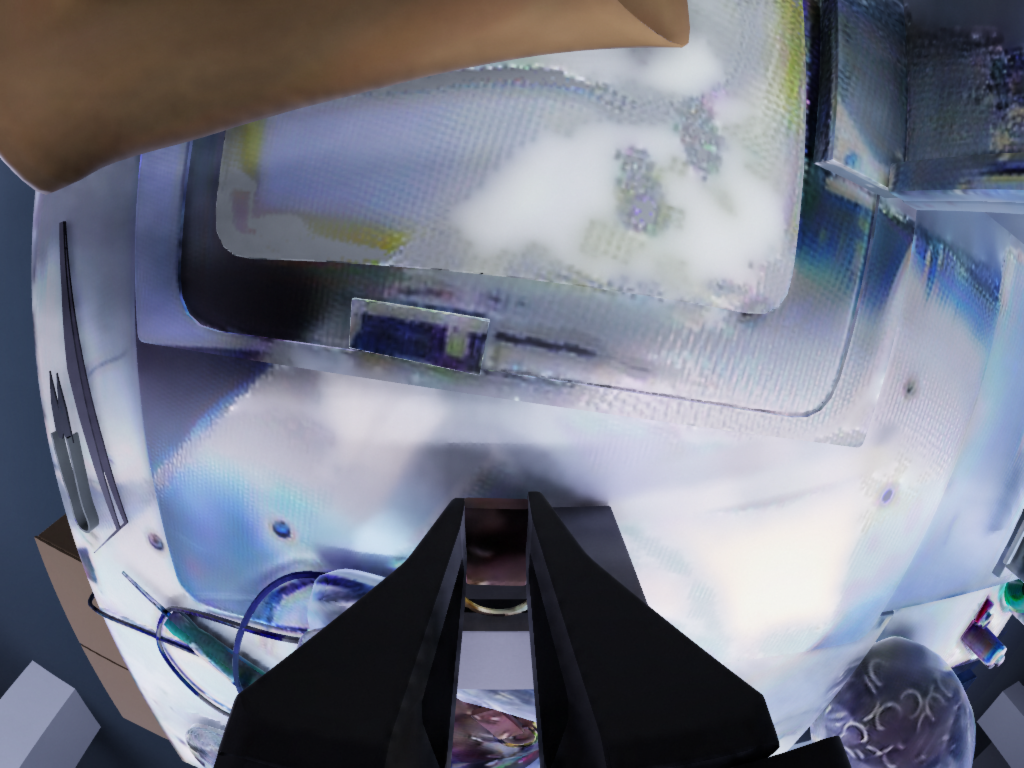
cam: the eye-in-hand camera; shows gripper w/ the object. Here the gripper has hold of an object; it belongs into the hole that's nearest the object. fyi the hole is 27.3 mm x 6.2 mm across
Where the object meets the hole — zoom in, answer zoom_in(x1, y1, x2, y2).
zoom_in(350, 400, 630, 680)
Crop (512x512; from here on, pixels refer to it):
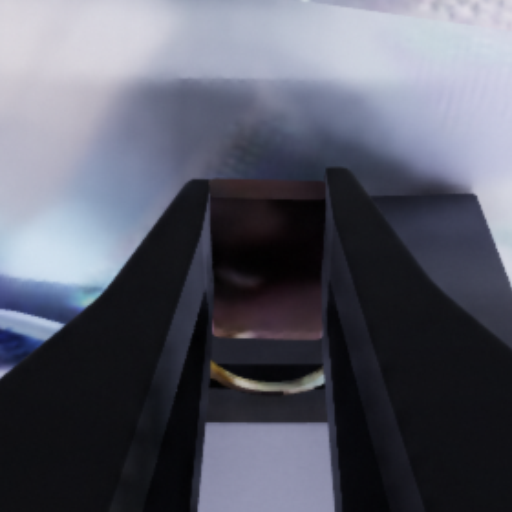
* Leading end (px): (269, 393)
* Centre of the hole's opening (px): (268, 376)
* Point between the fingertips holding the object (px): (267, 209)
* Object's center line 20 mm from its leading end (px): (268, 319)
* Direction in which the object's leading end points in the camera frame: [-0.02, 0.88, 0.48]
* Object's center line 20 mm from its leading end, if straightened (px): (267, 300)
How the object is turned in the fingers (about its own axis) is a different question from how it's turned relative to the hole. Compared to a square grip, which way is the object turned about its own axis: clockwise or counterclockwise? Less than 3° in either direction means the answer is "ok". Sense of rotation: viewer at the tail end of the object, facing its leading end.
ok
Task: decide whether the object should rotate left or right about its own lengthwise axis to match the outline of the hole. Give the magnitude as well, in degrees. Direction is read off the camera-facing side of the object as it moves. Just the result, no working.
2° right
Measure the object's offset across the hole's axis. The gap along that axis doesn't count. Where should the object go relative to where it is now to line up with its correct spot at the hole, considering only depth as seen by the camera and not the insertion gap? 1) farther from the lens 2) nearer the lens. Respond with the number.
1
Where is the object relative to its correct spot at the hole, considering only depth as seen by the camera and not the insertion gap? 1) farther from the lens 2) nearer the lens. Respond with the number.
2
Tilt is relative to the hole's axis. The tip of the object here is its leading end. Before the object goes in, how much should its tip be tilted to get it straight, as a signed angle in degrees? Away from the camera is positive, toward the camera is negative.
-12°
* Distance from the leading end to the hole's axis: 4.4 mm
